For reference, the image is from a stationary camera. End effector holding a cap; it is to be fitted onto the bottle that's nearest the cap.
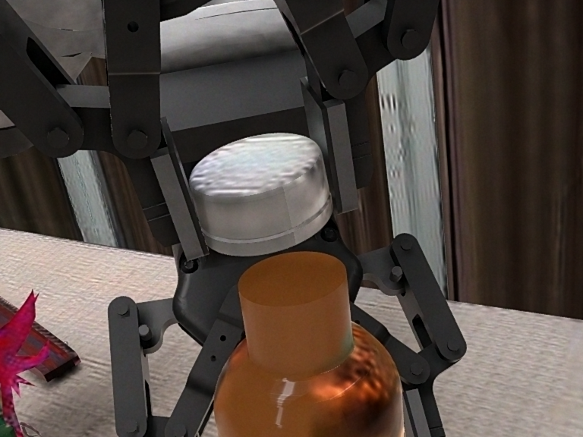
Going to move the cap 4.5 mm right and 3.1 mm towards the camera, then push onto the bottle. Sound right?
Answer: Not yet. Swing the cap's top 4° right and 6° away from the camera, pivoting on its lower end. Then make that move, and guide it straight on.
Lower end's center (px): (266, 217)
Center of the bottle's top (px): (291, 277)
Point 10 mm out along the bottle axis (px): (287, 248)
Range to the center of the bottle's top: 22.2 cm
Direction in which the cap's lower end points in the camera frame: [0.20, 0.84, 0.50]
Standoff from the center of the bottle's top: 20.0 mm
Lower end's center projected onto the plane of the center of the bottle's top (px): (276, 275)
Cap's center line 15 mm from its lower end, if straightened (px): (259, 171)
